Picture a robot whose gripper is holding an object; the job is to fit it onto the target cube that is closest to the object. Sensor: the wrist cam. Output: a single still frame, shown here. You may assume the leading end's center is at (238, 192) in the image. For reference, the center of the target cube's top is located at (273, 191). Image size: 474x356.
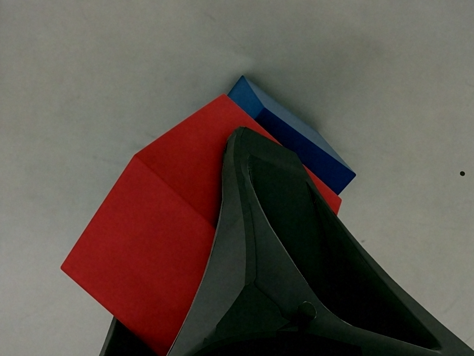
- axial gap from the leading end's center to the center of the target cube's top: 19 mm
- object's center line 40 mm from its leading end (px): (184, 262)
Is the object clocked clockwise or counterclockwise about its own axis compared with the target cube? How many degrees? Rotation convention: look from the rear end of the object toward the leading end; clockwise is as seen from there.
counterclockwise, 1 degree
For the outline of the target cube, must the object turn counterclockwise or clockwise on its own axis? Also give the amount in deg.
clockwise, 1 degree
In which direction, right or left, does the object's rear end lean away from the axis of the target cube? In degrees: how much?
left, 28 degrees
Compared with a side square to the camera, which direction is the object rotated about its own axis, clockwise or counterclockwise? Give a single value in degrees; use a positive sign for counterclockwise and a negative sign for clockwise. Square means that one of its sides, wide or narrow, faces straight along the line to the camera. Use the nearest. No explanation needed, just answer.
-5
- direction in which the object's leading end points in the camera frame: [0.36, -0.43, 0.83]
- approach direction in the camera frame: [-0.15, -0.46, 0.88]
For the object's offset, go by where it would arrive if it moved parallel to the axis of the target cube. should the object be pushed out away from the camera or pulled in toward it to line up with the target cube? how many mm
pushed out away from the camera, 16 mm
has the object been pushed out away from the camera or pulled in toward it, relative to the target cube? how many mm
pulled in toward the camera, 16 mm
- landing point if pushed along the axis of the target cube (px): (231, 169)
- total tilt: 30 degrees
